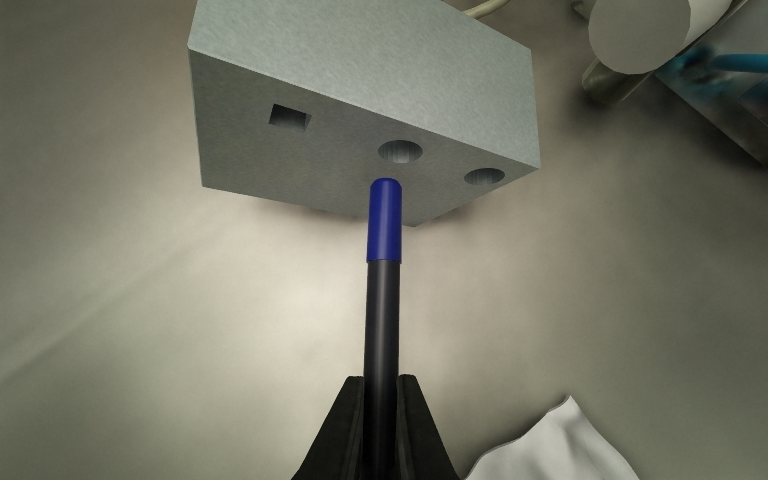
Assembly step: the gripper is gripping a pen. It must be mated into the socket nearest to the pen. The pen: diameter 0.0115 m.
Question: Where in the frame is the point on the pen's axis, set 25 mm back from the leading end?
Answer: (384, 253)

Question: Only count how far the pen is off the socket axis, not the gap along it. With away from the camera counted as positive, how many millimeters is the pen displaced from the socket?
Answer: 5.2 mm

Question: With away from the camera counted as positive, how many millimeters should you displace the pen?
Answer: -5.2 mm

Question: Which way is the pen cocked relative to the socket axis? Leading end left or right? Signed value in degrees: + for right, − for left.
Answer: -1

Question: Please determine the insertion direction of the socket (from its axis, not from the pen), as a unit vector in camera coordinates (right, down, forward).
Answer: [0.04, -0.97, 0.26]

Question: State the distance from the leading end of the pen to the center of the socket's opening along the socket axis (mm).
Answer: 9.2

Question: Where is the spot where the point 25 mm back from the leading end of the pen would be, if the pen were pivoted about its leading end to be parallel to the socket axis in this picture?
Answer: (383, 253)

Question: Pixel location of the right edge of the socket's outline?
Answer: (422, 153)

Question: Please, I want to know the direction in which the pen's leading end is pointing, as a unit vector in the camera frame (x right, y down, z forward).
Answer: [0.03, -0.97, 0.26]

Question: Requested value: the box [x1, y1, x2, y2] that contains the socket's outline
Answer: [377, 140, 422, 162]

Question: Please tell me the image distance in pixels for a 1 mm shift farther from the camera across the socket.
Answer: 1.5

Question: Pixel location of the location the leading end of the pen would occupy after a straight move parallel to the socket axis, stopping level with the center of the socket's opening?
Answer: (387, 159)

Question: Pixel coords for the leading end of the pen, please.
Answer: (386, 183)

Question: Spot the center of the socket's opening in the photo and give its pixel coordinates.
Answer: (400, 152)
